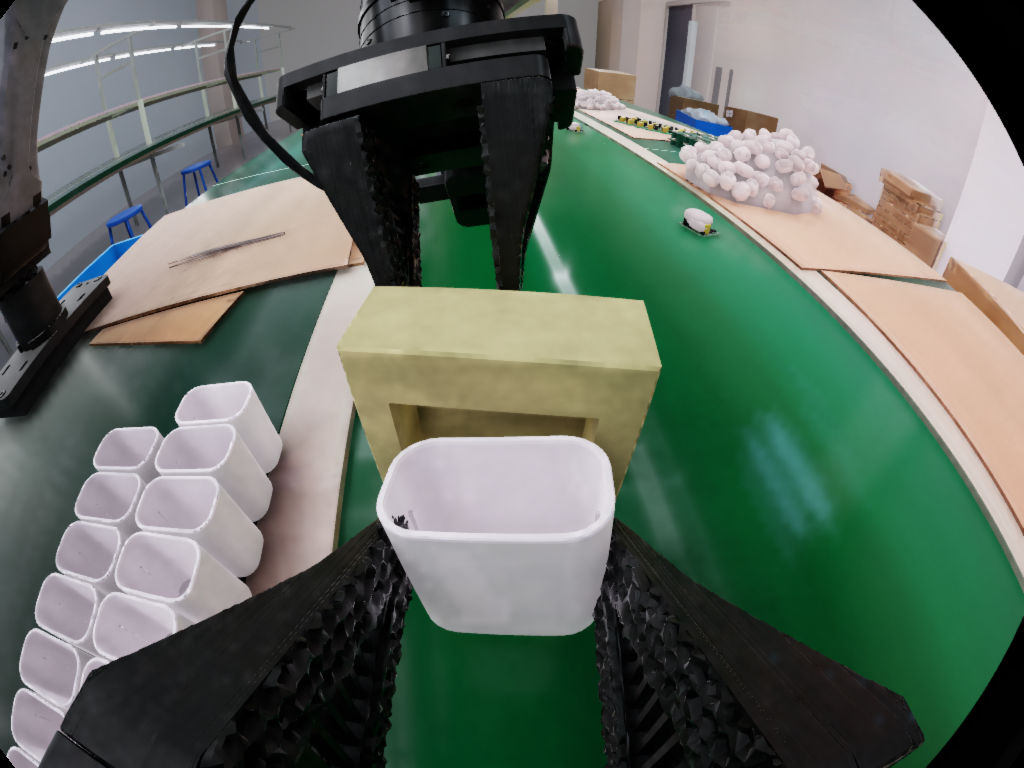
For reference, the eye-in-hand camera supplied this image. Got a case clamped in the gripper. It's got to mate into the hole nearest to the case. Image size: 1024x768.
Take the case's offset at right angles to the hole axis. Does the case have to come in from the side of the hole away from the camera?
Yes

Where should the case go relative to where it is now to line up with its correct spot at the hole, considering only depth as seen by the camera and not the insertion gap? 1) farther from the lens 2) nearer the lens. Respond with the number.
2

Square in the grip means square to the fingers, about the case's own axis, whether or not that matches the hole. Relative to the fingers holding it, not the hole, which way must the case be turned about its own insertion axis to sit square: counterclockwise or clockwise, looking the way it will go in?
Clockwise

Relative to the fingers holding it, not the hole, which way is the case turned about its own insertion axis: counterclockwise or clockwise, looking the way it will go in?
Counterclockwise

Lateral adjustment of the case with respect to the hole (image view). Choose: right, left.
Left

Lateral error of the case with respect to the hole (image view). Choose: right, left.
Right

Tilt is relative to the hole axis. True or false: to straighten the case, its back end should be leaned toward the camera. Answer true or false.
false

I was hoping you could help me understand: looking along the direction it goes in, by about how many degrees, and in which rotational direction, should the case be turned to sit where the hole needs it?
6° clockwise

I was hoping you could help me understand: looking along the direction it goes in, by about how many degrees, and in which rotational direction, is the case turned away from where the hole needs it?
6° counterclockwise

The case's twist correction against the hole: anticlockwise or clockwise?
The twist correction is clockwise.
